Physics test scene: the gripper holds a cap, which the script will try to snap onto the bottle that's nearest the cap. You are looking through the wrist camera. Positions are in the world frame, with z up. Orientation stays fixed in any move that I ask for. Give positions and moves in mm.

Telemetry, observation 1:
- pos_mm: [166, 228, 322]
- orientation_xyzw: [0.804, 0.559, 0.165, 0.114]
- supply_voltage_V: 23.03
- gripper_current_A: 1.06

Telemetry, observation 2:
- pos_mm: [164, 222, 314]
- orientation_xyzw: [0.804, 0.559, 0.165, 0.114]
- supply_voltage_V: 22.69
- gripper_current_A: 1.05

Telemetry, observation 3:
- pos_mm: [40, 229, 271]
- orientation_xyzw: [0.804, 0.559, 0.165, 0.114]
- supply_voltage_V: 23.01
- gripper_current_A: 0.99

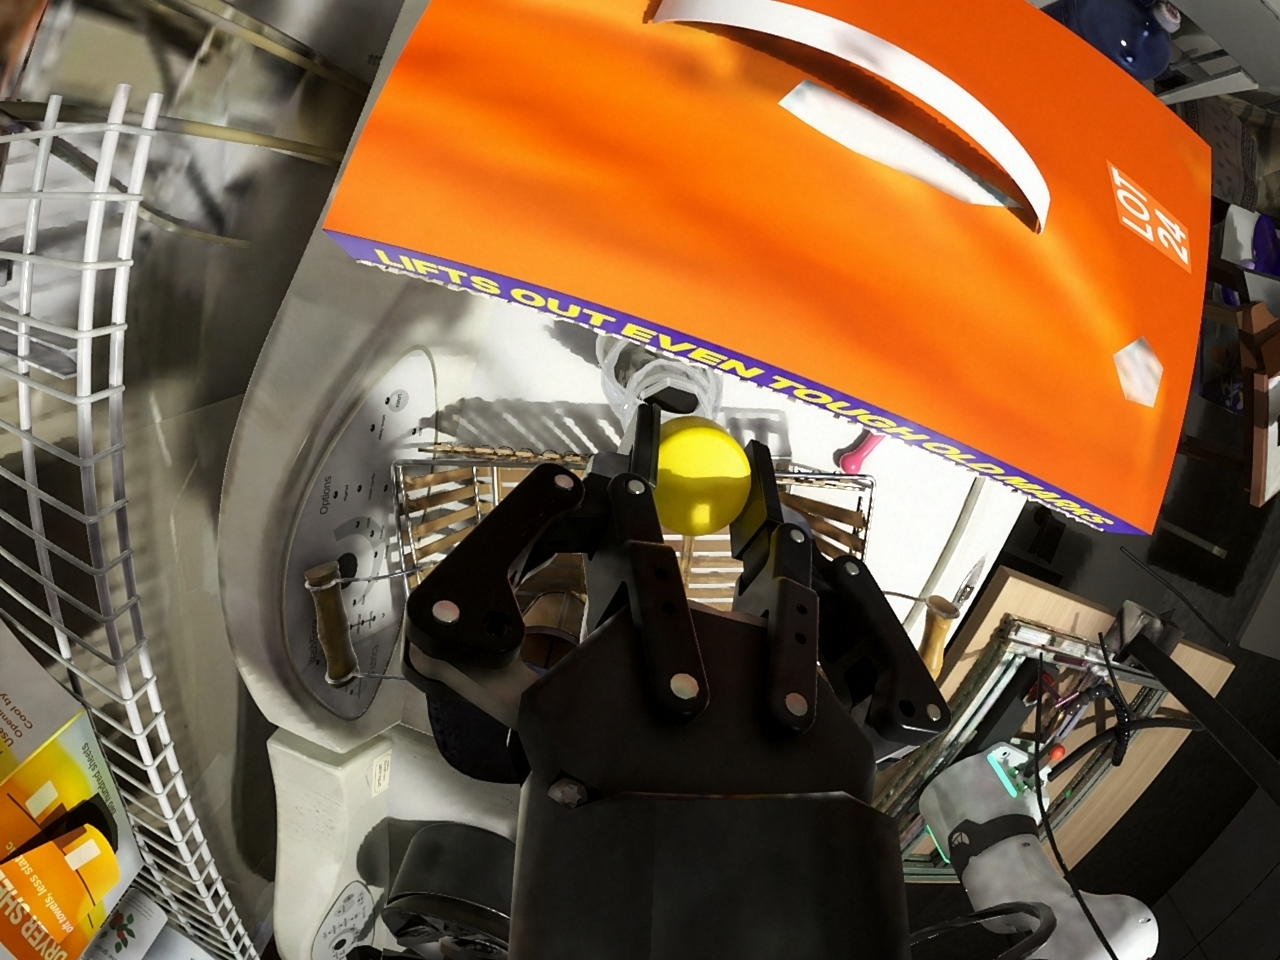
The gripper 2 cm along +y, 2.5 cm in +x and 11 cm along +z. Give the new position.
[65, 249, 381]
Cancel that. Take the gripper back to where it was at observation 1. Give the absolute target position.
[166, 228, 322]
